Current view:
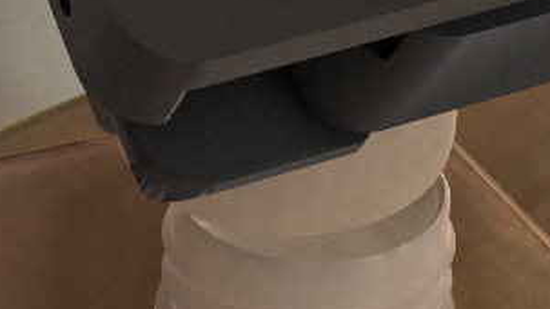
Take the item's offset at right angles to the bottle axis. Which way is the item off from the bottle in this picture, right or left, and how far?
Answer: Left, 3.6 mm
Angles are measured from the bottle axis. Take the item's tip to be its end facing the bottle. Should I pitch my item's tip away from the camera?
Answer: No.
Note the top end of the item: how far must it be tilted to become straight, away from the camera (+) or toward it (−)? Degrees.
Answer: 7.1°
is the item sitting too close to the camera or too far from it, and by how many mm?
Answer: too close to the camera, 0.8 mm
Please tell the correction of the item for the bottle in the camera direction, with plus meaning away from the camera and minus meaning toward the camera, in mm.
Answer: +0.8 mm
